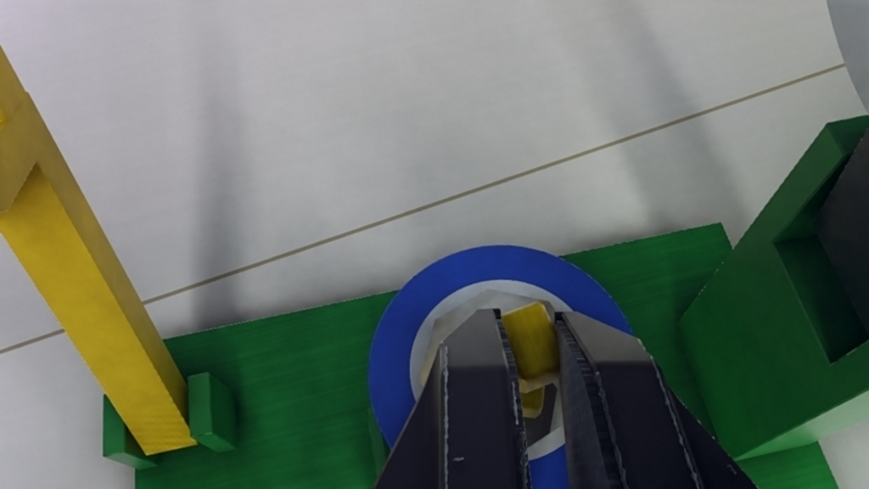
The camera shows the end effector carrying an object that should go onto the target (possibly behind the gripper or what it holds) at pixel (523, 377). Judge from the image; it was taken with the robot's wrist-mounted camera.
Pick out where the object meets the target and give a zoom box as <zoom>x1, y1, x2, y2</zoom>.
<zoom>430, 260, 610, 440</zoom>
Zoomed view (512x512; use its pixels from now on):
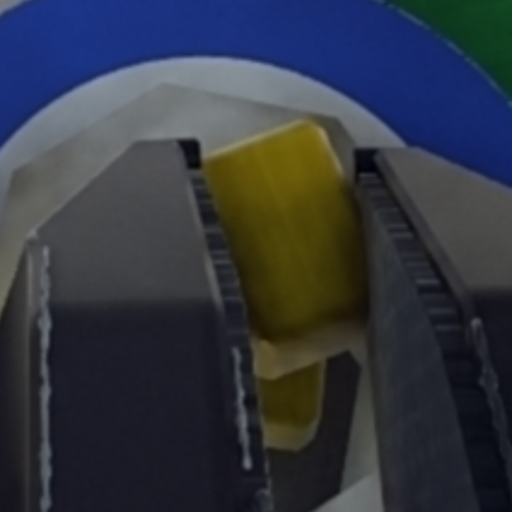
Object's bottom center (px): (279, 272)
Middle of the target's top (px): (265, 335)
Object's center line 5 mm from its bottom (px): (286, 243)
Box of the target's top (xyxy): [193, 245, 335, 429]
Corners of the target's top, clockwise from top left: (212, 245), (335, 261), (321, 429), (193, 411)
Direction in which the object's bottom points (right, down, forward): [0.05, 0.44, 0.89]
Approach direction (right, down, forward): [0.06, 0.44, 0.90]
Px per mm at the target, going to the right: 15.7
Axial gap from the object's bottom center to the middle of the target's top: 20.4 mm
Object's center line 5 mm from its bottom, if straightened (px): (285, 244)
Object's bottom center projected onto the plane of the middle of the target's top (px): (259, 367)
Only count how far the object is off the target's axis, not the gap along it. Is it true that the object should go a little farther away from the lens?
Yes
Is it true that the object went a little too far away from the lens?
No
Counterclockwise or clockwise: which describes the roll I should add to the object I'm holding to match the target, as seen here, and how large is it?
Clockwise, 29°.
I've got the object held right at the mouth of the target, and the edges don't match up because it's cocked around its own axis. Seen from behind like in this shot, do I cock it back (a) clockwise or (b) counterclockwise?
a
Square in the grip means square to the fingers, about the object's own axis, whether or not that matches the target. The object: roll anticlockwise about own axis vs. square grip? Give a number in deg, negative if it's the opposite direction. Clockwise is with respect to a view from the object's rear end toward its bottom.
20
